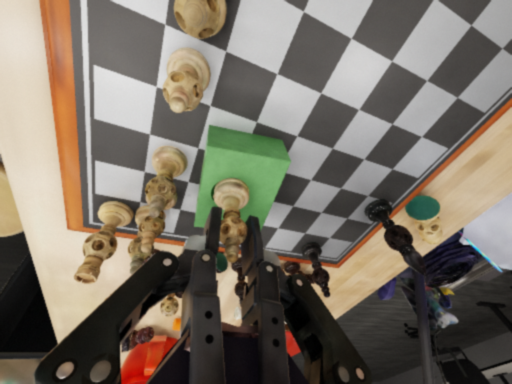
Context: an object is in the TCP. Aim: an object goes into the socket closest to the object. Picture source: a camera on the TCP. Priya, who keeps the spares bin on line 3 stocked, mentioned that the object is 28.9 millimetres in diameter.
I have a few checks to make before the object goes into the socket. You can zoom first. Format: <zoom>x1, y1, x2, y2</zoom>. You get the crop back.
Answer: <zoom>170, 150, 300, 280</zoom>
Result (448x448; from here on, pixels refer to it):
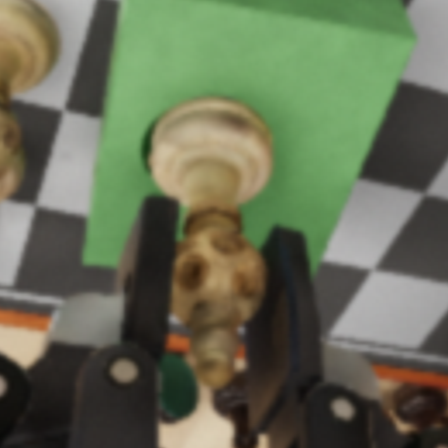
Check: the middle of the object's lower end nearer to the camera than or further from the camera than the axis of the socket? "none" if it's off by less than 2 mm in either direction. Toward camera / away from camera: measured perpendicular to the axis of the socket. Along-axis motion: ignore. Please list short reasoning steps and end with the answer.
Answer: Leading end at (212, 140), socket at (206, 151)
Gap along the axis ≈ 0.3 mm
Pushed straight in, it lands at (212, 140)
Its miss has a component of 11.2 px nearer to the camera
Scale that way ≈ 3.14 px/mm
Offset = 11.2 / 3.14 = 3.6 mm
Final answer: nearer
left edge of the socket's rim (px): (140, 155)
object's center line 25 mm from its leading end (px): (214, 214)
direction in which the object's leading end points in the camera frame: [-0.10, -0.64, 0.76]
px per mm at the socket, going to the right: 4.1
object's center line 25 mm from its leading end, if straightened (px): (216, 214)
